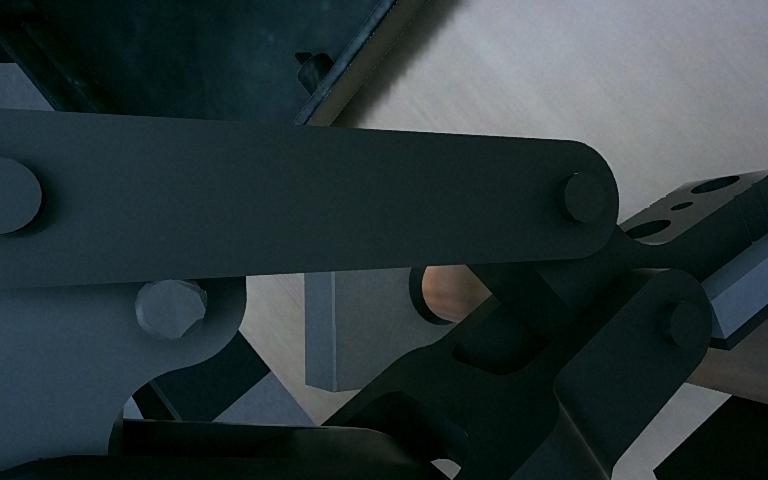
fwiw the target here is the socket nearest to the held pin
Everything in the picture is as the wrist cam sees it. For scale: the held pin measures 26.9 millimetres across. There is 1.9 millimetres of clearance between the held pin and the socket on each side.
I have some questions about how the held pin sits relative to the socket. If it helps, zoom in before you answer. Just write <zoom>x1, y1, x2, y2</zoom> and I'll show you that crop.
<zoom>350, 170, 520, 340</zoom>
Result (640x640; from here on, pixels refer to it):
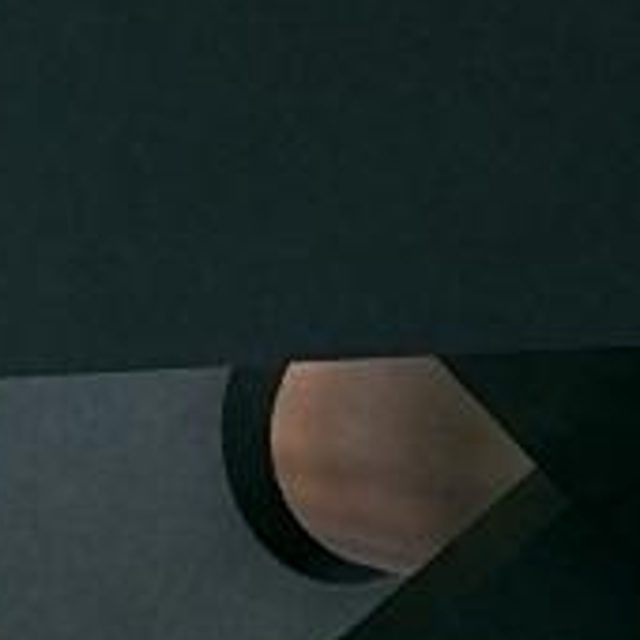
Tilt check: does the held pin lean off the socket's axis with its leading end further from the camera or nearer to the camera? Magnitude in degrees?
Further, 12 degrees
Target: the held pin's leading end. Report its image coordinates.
[382, 433]
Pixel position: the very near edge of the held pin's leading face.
[266, 442]
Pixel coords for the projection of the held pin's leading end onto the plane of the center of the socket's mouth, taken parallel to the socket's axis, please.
[354, 436]
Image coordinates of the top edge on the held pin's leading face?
[374, 307]
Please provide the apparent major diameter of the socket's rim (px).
294 px
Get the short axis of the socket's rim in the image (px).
231 px
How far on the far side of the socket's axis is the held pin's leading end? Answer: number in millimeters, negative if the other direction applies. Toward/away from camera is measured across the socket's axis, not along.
+2
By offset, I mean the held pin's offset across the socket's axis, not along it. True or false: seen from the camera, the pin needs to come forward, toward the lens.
True
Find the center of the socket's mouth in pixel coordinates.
[342, 437]
